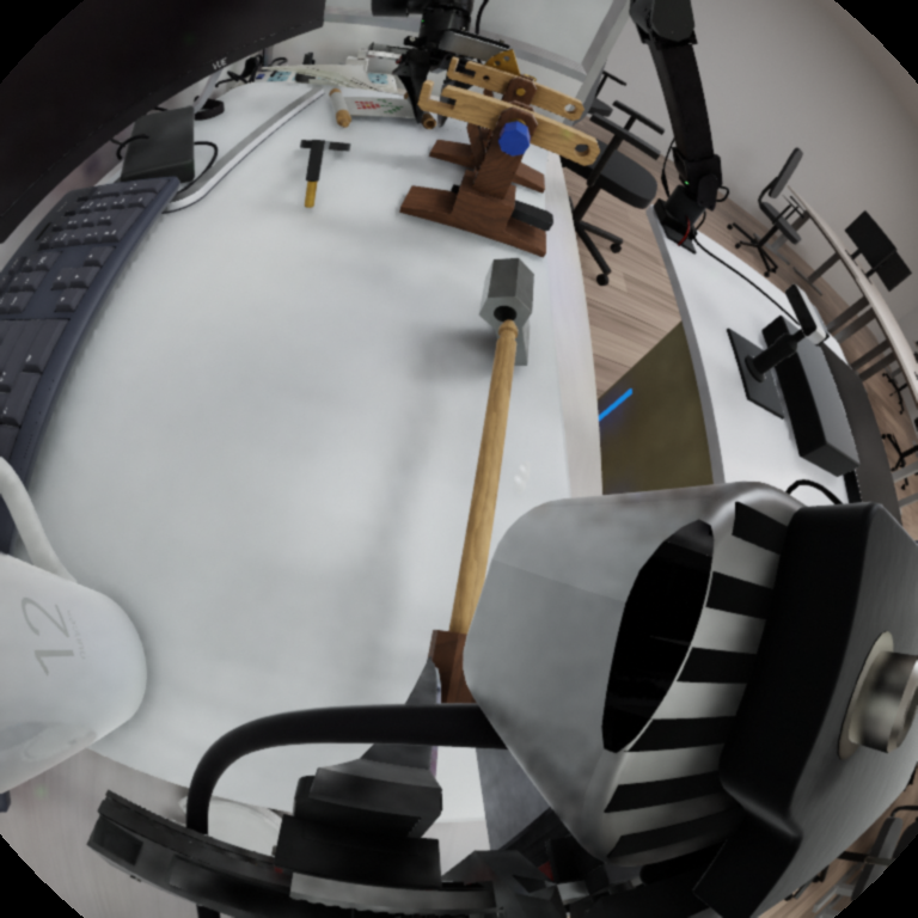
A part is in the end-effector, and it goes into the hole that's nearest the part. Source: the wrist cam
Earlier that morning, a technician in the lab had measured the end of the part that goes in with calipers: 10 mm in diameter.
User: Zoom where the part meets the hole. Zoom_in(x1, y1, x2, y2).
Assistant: zoom_in(460, 270, 580, 390)
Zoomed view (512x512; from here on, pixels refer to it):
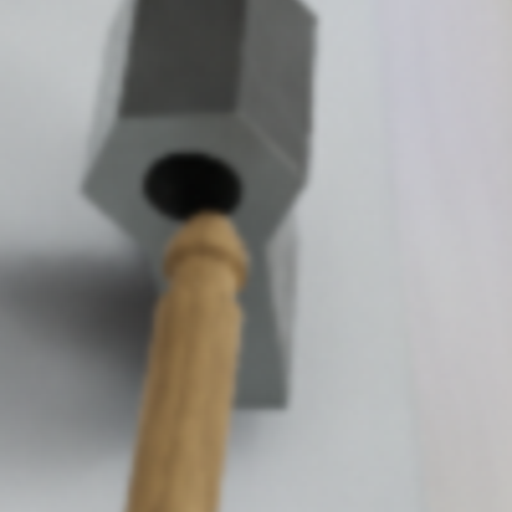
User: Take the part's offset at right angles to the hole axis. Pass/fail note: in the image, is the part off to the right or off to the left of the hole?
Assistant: Off to the right
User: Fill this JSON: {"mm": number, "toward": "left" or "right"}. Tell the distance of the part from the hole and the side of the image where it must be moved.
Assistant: {"mm": 2.7, "toward": "left"}
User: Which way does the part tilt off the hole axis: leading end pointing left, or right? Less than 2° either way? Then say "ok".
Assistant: ok
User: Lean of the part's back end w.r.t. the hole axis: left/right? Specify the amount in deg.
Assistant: left, 1°
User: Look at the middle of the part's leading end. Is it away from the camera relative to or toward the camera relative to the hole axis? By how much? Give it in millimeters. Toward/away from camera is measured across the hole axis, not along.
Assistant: toward, 2.4 mm
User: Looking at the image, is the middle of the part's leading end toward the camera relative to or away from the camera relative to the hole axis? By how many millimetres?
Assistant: toward, 2.4 mm
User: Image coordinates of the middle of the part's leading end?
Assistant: [210, 228]
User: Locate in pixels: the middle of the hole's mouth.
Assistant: [192, 188]
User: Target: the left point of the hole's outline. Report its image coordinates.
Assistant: [142, 182]
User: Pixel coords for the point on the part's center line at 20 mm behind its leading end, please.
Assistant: [194, 347]
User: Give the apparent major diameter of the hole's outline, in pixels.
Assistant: 101 px
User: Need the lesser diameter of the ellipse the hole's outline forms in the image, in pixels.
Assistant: 70 px
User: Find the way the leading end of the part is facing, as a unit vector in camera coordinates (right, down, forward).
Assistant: [0.17, -0.88, 0.44]
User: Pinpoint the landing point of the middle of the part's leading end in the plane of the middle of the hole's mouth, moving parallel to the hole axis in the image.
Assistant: [215, 177]
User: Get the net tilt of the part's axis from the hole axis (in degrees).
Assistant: 2°
